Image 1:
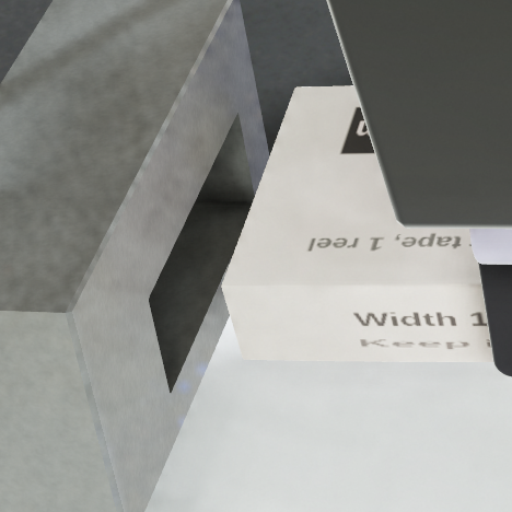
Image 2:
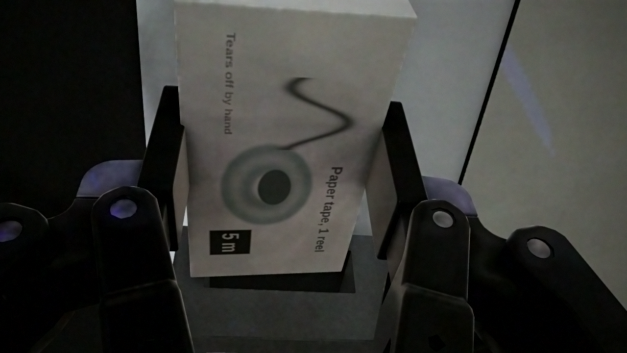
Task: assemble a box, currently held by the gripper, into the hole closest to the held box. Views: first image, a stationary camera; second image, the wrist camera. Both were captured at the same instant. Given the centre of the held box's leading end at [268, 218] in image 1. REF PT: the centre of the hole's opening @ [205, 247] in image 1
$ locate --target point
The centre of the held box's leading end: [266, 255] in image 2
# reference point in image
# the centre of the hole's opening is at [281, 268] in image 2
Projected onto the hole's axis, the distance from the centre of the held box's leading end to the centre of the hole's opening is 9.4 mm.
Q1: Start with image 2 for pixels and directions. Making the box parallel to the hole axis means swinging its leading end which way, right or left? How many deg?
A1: 0°
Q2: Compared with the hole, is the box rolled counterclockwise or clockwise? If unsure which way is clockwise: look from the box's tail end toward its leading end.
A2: counterclockwise
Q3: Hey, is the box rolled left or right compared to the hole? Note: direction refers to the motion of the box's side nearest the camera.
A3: right
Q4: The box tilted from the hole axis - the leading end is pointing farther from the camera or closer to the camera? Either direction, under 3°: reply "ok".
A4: ok
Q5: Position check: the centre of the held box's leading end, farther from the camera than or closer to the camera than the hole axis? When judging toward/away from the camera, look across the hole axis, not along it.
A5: closer
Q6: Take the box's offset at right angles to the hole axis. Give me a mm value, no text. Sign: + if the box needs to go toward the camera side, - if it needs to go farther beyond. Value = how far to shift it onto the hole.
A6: -2
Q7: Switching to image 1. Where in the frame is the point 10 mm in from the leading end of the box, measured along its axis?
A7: [328, 218]
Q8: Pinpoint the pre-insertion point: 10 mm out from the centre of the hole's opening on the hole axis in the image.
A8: [264, 249]
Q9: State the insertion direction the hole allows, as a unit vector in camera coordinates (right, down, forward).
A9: [-0.93, -0.02, 0.35]
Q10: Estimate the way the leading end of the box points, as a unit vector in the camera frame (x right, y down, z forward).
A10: [-0.93, 0.00, 0.37]
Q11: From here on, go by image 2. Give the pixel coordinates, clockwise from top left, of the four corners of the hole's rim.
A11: [209, 243], [351, 250], [356, 293], [203, 287]
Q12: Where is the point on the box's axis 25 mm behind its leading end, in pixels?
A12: [272, 206]
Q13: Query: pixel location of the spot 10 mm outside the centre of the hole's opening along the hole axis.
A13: [283, 250]
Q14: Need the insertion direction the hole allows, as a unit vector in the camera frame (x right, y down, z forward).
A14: [-0.13, 0.71, 0.69]
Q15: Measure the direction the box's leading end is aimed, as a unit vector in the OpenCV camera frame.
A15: [-0.14, 0.70, 0.70]
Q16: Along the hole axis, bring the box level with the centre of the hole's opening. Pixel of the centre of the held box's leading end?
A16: [264, 271]
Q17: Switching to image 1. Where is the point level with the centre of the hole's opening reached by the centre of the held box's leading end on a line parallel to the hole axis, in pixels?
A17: [213, 217]
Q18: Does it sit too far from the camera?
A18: Yes.
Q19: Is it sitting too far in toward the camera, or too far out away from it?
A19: Too far out away from it
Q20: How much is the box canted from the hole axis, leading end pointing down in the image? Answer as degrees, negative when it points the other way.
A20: 1
